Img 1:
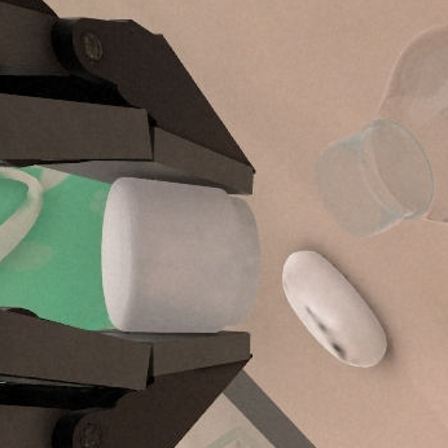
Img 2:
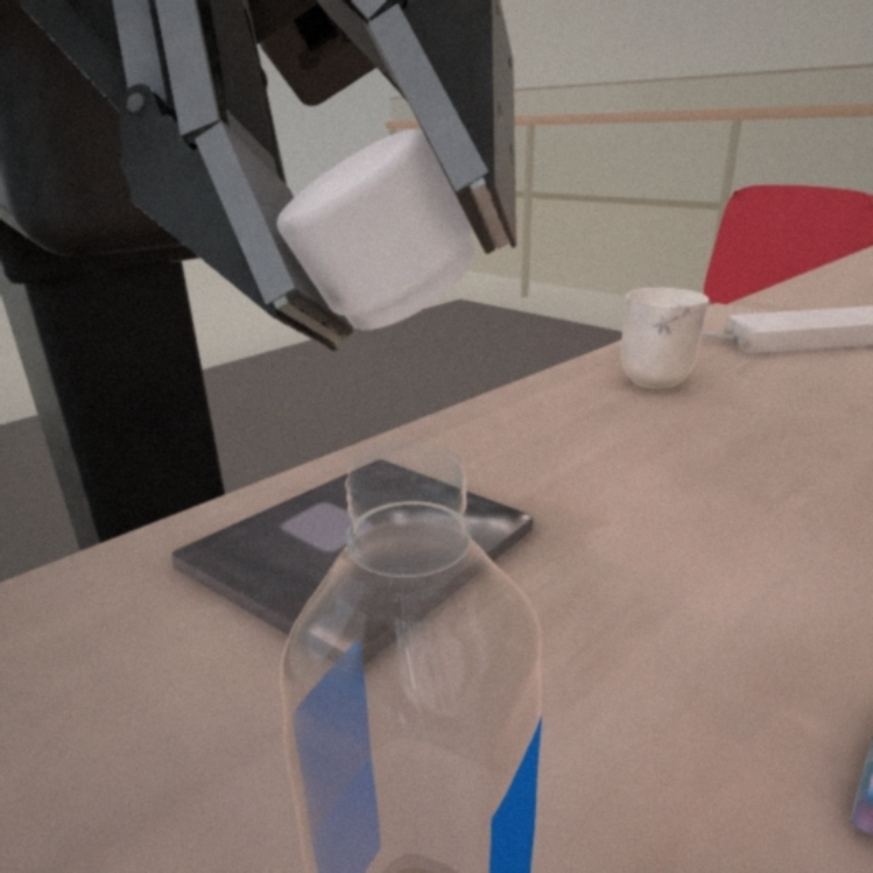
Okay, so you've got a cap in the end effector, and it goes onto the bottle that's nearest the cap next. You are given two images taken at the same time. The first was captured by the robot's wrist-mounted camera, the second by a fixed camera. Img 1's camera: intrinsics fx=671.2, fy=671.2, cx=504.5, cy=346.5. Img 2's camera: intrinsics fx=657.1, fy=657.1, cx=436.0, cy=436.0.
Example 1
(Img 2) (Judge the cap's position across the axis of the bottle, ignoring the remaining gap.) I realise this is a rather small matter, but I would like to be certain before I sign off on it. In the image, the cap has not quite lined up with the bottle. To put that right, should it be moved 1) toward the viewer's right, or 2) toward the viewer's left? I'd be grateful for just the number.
2
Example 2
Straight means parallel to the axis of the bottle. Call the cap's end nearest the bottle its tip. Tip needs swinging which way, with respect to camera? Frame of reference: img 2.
Toward the camera.
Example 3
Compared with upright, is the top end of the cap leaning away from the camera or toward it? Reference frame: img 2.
toward
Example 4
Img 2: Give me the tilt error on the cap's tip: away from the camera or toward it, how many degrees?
Away from the camera, 9.1°
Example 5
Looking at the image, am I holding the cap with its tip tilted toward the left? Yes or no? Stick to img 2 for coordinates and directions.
No
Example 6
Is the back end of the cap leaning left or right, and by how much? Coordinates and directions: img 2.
Left, 27.9°
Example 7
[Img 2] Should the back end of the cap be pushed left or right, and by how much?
Right, 27.9°
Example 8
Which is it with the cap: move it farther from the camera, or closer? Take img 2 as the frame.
Move it closer to the camera, 4.6 mm.
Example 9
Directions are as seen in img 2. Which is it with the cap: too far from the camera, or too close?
Too far from the camera, 4.6 mm.
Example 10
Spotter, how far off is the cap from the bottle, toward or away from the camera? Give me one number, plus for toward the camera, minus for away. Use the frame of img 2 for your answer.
-4.6 mm
